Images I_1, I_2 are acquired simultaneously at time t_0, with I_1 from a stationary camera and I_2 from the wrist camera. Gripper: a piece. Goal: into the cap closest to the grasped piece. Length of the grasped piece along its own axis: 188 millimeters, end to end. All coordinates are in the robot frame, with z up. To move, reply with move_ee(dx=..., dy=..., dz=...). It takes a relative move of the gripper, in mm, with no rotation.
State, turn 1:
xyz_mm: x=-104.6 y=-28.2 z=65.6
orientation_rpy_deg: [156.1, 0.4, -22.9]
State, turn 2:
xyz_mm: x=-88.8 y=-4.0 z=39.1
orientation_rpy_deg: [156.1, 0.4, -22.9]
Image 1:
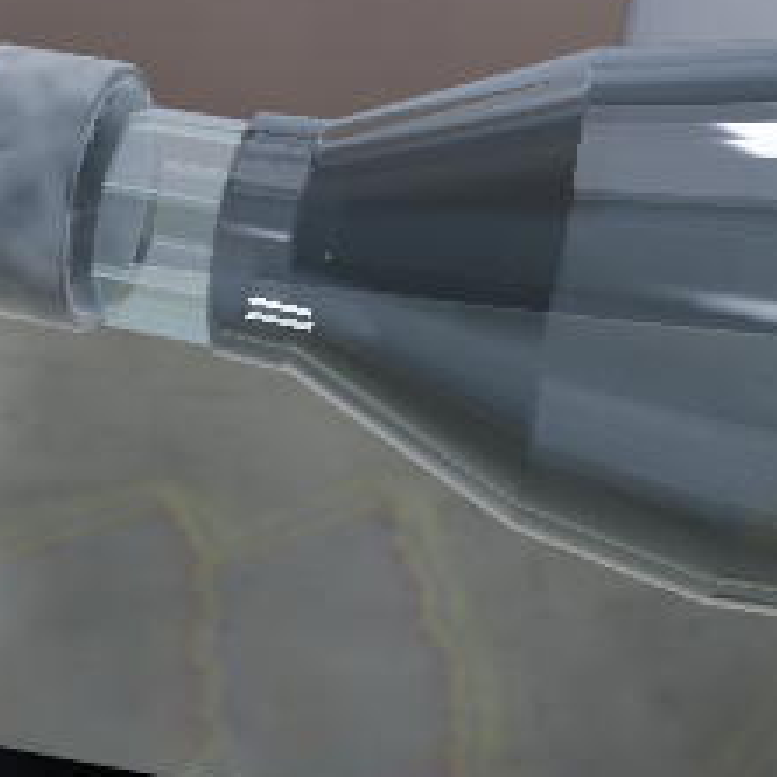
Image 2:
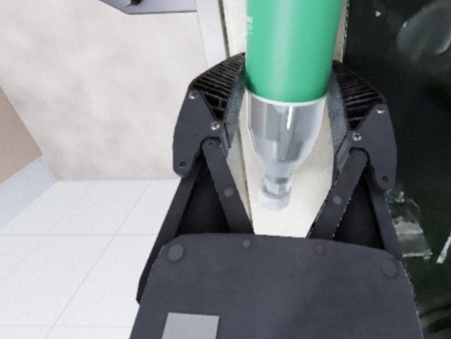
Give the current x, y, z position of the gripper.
x=-88.8 y=-4.0 z=39.1
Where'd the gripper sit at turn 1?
x=-104.6 y=-28.2 z=65.6
